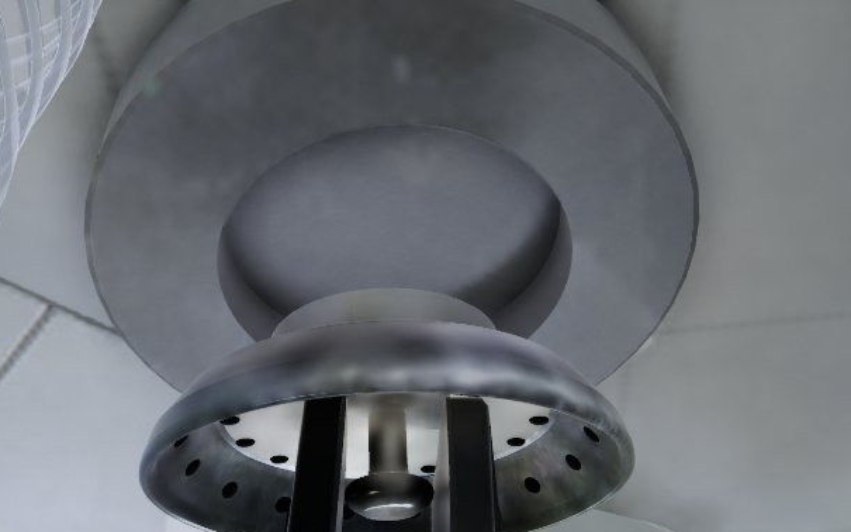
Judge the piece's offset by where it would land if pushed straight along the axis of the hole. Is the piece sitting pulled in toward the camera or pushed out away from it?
Pulled in toward the camera, 8.4 mm.
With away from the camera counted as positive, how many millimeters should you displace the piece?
8.4 mm
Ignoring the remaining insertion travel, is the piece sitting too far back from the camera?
No.
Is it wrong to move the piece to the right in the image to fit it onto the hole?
No
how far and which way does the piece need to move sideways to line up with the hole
3.0 mm right
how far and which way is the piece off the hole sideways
3.0 mm left
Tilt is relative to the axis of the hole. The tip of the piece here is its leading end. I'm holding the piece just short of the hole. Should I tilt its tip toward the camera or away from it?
Away from the camera.
